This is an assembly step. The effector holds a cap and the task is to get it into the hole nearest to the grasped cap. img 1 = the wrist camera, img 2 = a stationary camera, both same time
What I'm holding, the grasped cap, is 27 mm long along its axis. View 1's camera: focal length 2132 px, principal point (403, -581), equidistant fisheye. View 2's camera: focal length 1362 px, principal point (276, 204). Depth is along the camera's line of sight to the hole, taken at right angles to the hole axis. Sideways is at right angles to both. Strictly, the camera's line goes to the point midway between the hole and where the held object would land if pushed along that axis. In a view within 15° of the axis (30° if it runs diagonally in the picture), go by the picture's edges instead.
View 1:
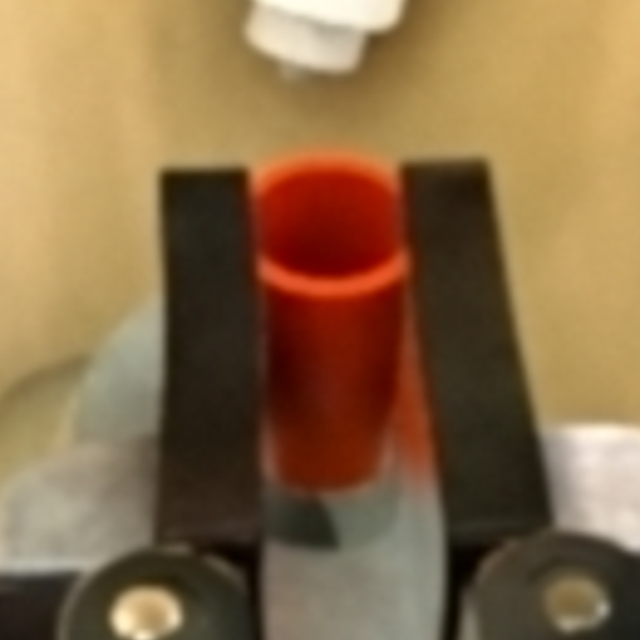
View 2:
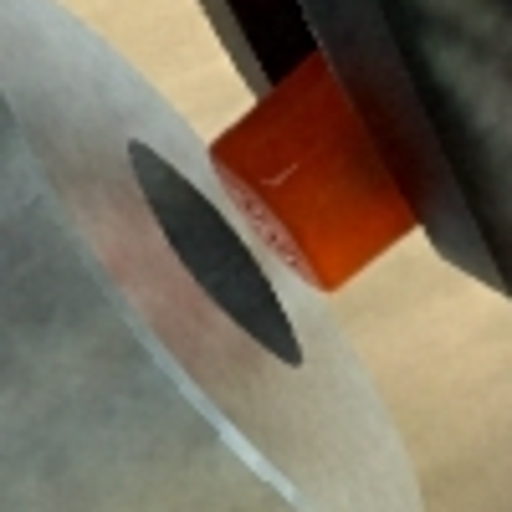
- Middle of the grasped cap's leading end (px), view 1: (325, 448)
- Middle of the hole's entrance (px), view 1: (313, 470)
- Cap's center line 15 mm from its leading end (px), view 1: (326, 331)
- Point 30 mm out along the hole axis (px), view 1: (433, 290)
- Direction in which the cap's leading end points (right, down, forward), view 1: [-0.03, 0.92, 0.40]
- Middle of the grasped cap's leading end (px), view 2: (263, 225)
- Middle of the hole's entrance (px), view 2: (216, 252)
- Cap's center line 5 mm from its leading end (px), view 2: (327, 172)
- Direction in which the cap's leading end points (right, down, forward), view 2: [-0.76, 0.63, -0.17]
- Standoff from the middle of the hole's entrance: 3 mm
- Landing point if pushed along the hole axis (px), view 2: (221, 257)
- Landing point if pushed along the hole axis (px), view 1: (313, 465)
